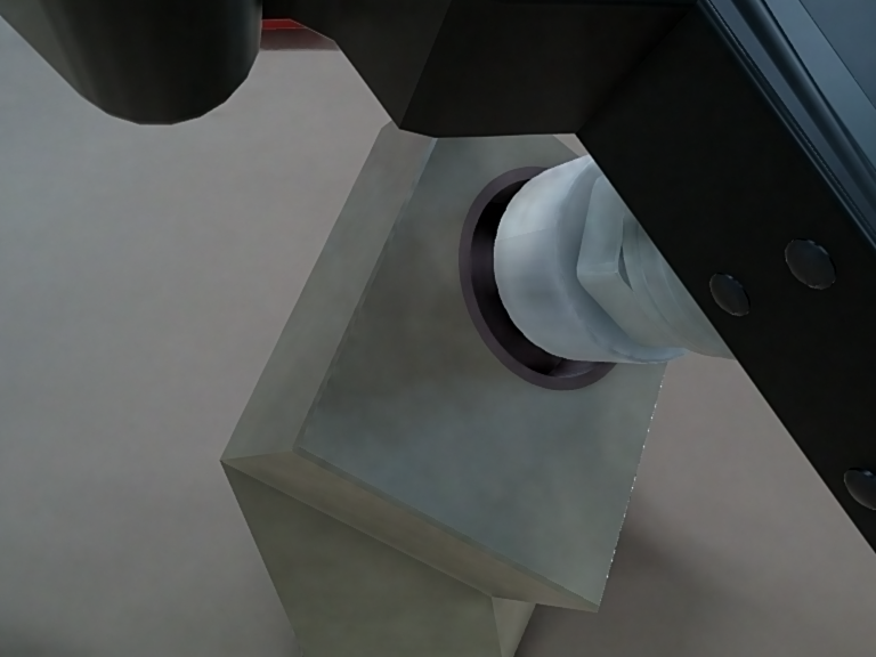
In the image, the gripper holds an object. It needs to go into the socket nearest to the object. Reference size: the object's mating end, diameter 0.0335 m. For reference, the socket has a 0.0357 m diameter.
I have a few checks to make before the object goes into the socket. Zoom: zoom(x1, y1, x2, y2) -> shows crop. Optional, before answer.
zoom(360, 90, 770, 500)
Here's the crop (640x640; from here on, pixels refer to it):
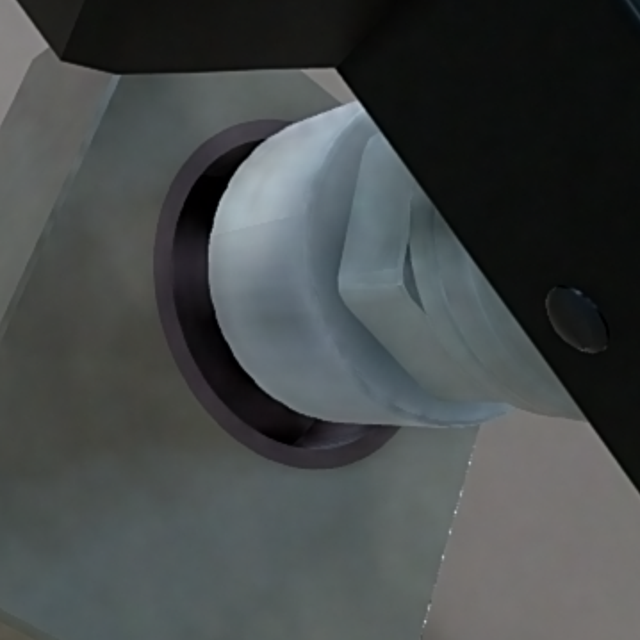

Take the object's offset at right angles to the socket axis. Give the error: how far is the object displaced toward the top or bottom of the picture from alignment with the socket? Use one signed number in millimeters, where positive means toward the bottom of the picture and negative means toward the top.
-1 mm

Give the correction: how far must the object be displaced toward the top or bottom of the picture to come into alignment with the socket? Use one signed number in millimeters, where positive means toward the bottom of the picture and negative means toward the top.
+1 mm

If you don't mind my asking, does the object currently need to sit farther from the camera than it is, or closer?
closer

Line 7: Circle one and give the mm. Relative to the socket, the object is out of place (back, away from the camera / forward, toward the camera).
Back, away from the camera, 1 mm

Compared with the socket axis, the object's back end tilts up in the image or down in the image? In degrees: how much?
5 deg down

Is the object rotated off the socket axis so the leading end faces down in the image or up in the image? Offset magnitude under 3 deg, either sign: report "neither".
Up

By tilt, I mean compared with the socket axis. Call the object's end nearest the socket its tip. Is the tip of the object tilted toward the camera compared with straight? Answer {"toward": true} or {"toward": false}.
{"toward": false}

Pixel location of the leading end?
(345, 269)

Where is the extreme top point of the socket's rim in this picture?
(251, 141)

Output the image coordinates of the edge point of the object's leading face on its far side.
(469, 231)

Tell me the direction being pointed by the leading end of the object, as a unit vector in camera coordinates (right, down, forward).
[-0.36, 0.01, 0.93]

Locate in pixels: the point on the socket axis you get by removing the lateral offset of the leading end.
(339, 279)

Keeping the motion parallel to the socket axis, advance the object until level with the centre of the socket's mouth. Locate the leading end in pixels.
(308, 282)
